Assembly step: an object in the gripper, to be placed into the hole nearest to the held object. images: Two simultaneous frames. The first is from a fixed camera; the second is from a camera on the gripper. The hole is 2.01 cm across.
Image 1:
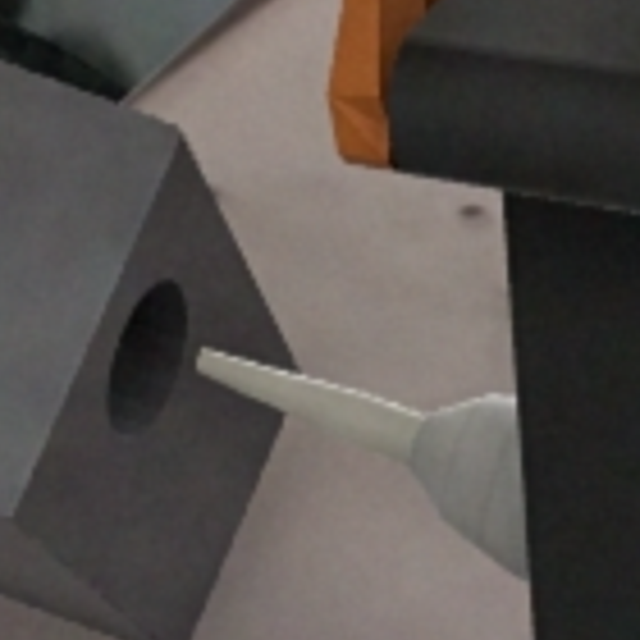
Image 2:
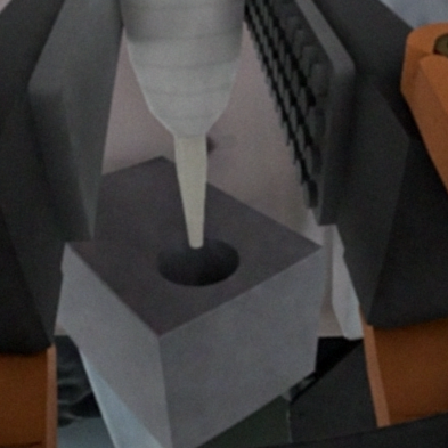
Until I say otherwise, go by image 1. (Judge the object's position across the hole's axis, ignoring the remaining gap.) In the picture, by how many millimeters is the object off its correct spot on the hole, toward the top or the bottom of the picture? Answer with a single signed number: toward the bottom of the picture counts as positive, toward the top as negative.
-2.4 mm
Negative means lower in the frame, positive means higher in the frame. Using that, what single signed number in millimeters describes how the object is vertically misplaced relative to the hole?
+2.4 mm
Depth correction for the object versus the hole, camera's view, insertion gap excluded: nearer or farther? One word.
farther
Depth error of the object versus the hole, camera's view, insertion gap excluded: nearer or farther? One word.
nearer
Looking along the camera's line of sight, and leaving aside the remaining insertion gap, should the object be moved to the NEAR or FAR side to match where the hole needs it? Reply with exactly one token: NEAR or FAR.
FAR
